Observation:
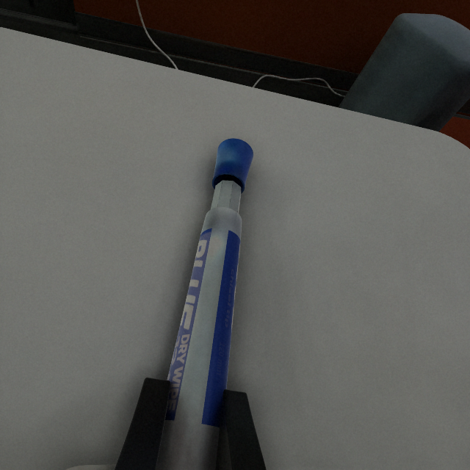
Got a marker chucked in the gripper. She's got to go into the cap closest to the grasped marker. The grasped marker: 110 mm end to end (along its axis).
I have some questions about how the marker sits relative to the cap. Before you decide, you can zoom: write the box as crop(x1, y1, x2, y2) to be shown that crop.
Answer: crop(170, 150, 290, 270)
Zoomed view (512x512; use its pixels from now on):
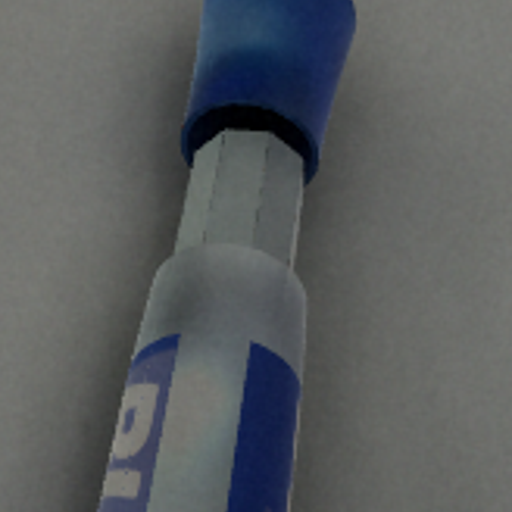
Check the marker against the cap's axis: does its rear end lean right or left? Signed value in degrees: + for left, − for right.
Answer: -2
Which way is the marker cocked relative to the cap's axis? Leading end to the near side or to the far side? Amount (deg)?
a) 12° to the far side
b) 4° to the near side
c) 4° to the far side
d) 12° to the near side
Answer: c
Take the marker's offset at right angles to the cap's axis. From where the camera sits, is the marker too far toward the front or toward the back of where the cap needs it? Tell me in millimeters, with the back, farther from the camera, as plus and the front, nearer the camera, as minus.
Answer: +2.0 mm
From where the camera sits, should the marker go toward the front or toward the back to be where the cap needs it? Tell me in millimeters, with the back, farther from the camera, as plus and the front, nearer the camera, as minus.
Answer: -2.0 mm
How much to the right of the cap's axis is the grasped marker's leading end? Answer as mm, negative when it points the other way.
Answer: 0.5
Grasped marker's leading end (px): [249, 172]
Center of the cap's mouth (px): [249, 152]
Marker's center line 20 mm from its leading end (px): [227, 305]
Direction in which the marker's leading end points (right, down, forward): [0.10, -0.78, 0.62]
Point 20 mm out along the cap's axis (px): [218, 291]
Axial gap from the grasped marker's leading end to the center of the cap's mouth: 1.1 mm
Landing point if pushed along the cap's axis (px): [251, 165]
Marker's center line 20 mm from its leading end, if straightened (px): [218, 312]
